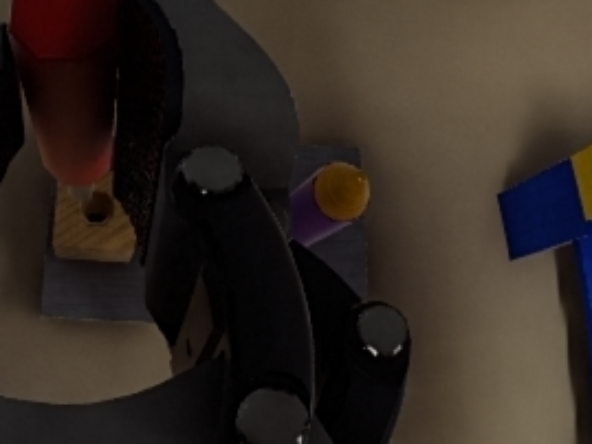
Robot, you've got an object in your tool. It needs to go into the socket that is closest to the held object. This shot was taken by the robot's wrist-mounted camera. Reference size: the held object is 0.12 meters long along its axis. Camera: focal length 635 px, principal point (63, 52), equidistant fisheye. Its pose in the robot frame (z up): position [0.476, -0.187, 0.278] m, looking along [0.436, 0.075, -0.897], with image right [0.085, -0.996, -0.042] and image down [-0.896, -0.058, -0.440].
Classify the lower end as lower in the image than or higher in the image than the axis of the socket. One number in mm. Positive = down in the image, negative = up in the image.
-1
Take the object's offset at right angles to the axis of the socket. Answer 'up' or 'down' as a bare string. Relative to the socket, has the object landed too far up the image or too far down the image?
up
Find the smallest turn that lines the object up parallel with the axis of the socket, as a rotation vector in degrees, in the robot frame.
[0, 0, 0]
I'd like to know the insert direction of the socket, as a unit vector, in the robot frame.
[0.00, 0.00, -1.00]
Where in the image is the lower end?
(80, 189)
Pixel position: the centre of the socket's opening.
(96, 208)
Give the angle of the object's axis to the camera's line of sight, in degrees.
14 degrees
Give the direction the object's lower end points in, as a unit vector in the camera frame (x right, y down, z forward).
[0.05, 0.44, 0.90]
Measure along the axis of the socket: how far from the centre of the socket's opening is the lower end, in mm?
Can't tell exactly from nearly end-on: roughly 16 to 40 mm. A look from the side would help.
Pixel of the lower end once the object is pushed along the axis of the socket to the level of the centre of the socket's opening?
(81, 204)
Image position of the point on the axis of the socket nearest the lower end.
(96, 193)
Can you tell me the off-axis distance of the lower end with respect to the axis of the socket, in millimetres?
5 mm
